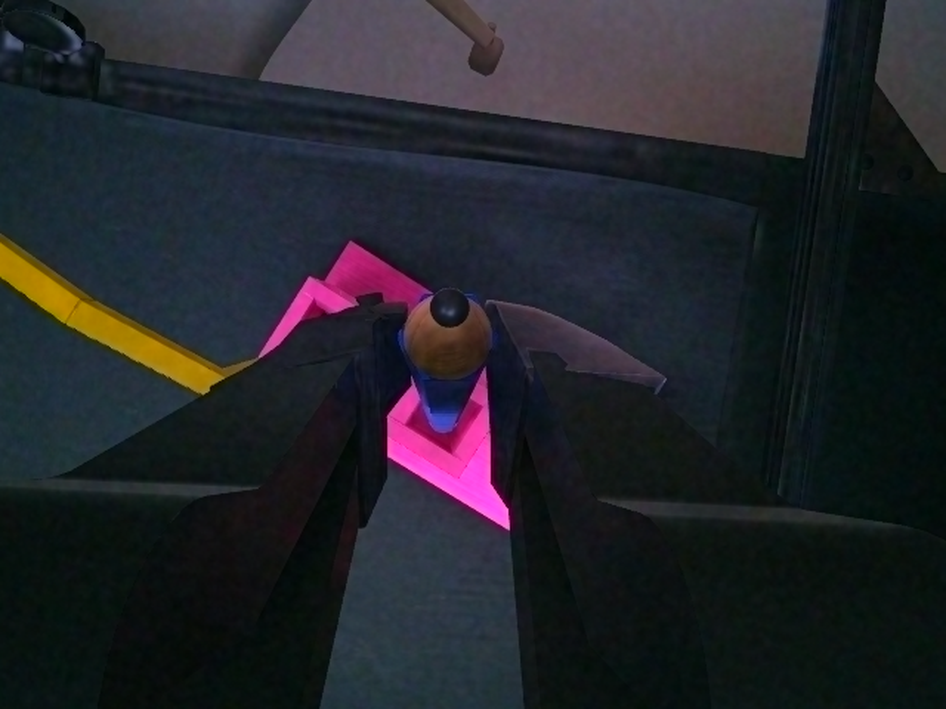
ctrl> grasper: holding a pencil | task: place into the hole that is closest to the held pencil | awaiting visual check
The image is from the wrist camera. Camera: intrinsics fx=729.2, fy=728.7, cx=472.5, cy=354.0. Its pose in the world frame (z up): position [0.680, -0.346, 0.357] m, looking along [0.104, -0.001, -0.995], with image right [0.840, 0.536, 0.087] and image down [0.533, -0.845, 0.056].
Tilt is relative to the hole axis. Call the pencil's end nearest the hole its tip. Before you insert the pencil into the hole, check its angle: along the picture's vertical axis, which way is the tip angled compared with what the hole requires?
Down
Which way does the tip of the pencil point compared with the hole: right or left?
Right
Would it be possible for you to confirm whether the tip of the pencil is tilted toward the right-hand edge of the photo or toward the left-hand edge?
It is tilted toward the right-hand edge.
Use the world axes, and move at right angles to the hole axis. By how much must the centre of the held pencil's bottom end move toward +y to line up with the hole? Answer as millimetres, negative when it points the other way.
1
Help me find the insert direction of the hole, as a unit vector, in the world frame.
[0.00, 0.00, -1.00]
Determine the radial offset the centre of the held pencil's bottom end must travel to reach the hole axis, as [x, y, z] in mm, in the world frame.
[-0.1, 0.5, 0.0]
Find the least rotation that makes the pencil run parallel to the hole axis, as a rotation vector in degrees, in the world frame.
[8, 8, 0]
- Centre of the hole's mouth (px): (443, 415)
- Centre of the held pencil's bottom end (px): (443, 418)
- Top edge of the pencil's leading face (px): (443, 403)
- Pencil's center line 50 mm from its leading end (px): (443, 409)
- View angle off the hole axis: 8 degrees
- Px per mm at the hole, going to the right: 2.8
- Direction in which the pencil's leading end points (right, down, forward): [-0.04, 0.14, 0.99]
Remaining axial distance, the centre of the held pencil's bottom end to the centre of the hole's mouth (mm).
Can't tell exactly when looking along the axis: probably 0 to 25 mm. A side view would settle it.
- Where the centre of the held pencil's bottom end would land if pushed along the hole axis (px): (443, 417)
